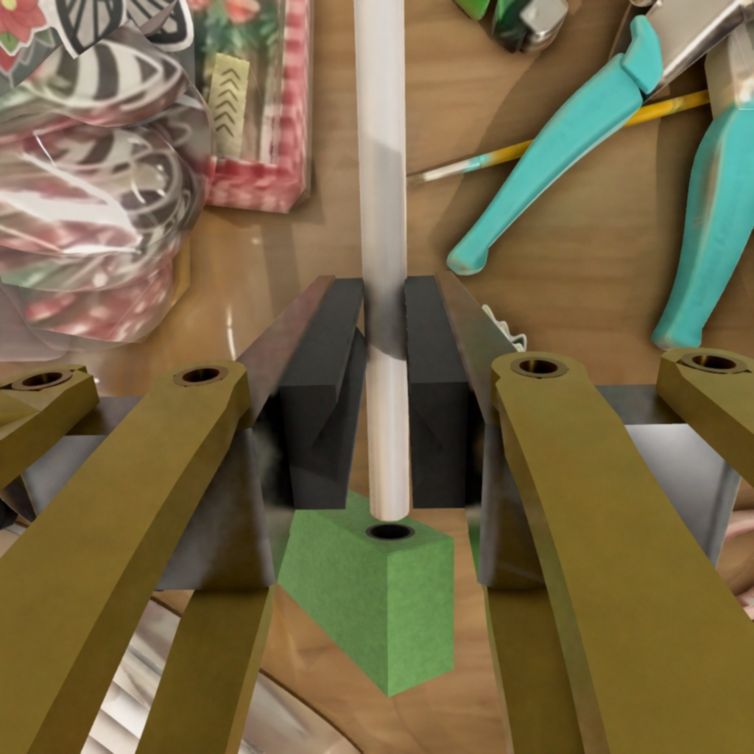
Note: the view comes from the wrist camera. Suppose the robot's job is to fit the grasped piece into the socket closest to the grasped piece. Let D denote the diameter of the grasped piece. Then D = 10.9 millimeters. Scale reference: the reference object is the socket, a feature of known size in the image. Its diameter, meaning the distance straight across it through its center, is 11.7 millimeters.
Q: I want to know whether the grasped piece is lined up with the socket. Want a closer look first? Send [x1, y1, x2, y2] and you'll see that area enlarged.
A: [250, 350, 500, 600]
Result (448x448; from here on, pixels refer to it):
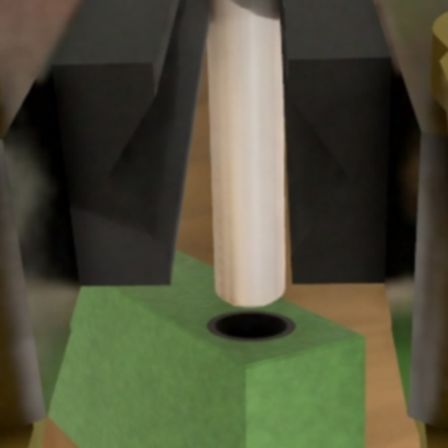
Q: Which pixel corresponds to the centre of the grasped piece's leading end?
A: [250, 291]
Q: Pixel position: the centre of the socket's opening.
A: [251, 325]
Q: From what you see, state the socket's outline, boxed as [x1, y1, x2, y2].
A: [215, 313, 287, 338]
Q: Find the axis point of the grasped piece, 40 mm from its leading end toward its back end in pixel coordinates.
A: [245, 46]
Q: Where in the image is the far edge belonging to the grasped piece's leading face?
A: [250, 274]
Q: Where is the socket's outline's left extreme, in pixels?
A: [214, 325]
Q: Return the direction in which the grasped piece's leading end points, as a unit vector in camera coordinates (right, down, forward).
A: [0.03, 0.97, 0.26]
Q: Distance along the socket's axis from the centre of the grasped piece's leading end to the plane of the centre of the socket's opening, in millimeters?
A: 6.8 mm
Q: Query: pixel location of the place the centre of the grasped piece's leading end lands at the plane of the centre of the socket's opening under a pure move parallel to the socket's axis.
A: [250, 333]
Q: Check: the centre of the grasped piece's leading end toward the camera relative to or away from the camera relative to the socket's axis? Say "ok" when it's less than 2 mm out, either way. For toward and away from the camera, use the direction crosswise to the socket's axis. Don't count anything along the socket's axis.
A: Toward
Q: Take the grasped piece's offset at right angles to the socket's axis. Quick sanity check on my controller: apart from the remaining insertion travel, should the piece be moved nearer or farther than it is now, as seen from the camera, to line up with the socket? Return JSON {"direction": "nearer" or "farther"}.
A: {"direction": "farther"}
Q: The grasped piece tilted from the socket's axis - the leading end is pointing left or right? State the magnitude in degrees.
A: Right, 1°
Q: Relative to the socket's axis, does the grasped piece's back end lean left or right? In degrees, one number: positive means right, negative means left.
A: -1
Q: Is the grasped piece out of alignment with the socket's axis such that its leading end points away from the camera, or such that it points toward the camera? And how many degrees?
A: Away, 12°
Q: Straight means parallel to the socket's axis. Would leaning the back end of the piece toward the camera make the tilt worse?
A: Yes
